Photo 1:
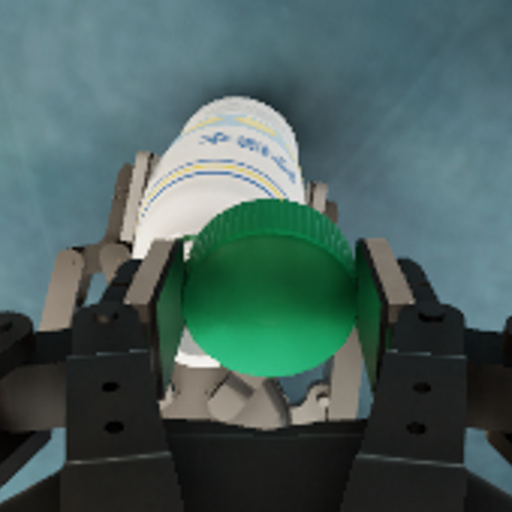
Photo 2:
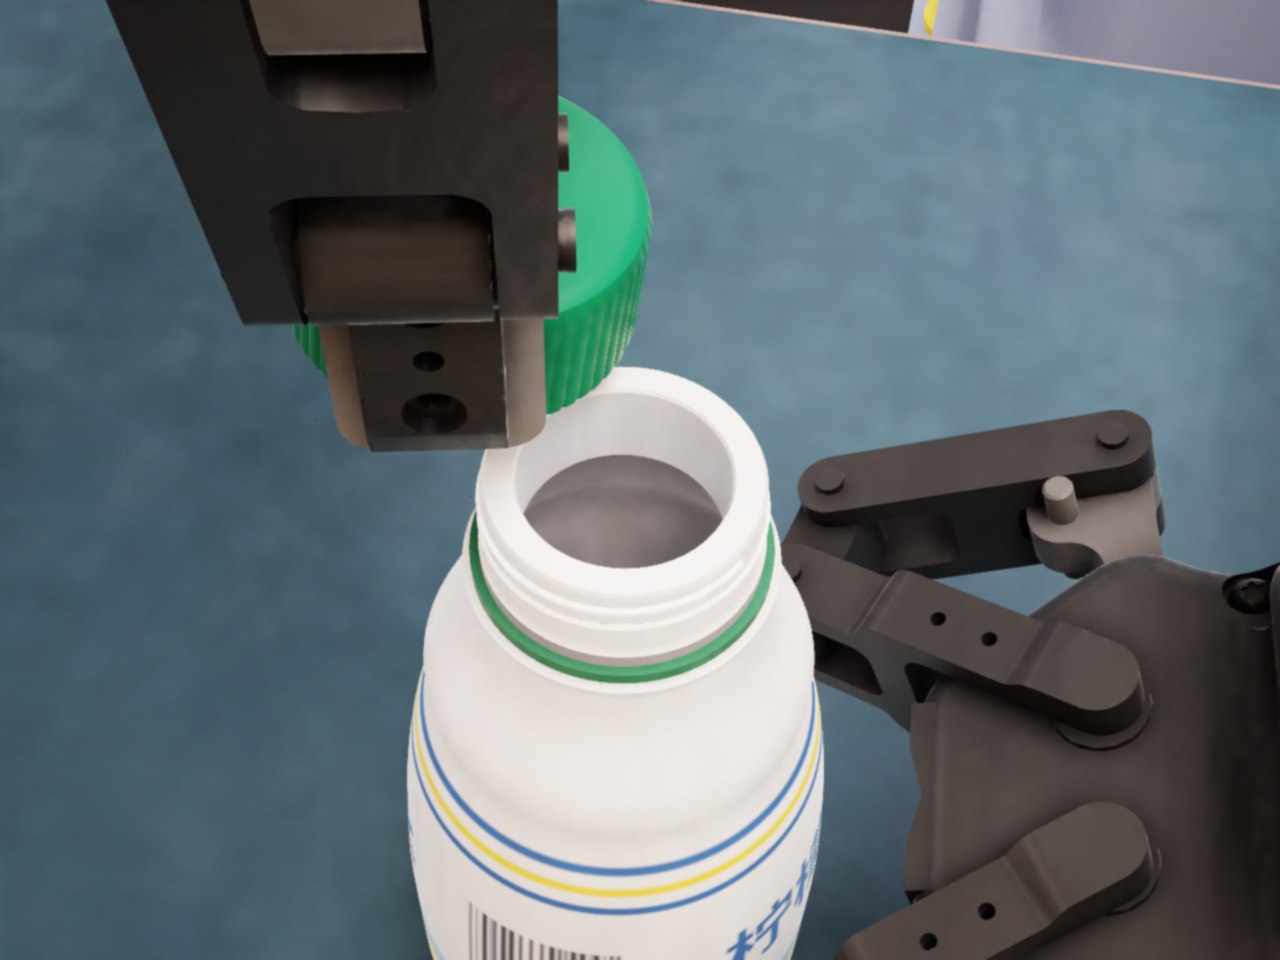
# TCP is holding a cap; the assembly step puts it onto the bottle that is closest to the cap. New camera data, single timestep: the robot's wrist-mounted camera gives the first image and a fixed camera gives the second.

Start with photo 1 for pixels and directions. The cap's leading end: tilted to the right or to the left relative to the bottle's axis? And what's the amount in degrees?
2 deg left
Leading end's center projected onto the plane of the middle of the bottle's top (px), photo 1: (270, 256)
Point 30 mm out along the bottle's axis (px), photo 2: (628, 303)
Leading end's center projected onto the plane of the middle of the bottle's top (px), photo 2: (467, 351)
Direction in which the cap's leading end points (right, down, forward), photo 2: [-0.14, 0.60, 0.79]
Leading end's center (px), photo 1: (270, 273)
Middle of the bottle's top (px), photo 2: (624, 474)
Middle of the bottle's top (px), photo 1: (199, 317)
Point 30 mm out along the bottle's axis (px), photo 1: (185, 375)
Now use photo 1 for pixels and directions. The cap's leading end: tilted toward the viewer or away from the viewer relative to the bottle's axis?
Toward
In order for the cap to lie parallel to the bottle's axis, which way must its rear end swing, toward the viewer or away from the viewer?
Toward
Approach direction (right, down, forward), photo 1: [0.03, -0.20, 0.98]
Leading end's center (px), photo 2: (461, 292)
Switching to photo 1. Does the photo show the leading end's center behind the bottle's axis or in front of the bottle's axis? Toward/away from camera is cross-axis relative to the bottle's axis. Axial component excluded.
In front
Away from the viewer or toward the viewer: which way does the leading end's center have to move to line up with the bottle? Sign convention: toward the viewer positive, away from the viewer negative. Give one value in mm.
-21
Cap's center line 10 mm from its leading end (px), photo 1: (270, 295)
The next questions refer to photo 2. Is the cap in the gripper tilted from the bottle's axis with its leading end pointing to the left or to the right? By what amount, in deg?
7 deg left
